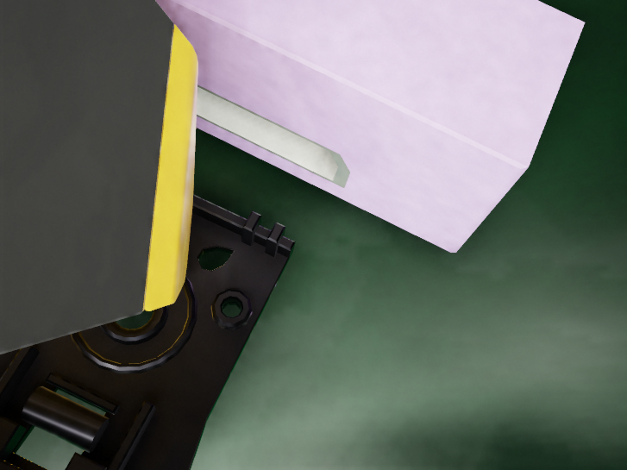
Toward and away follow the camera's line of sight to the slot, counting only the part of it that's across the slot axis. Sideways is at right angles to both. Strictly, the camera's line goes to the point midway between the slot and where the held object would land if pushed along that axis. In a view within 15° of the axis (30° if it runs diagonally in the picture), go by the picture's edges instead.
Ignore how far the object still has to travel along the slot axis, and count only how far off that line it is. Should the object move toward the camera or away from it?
away
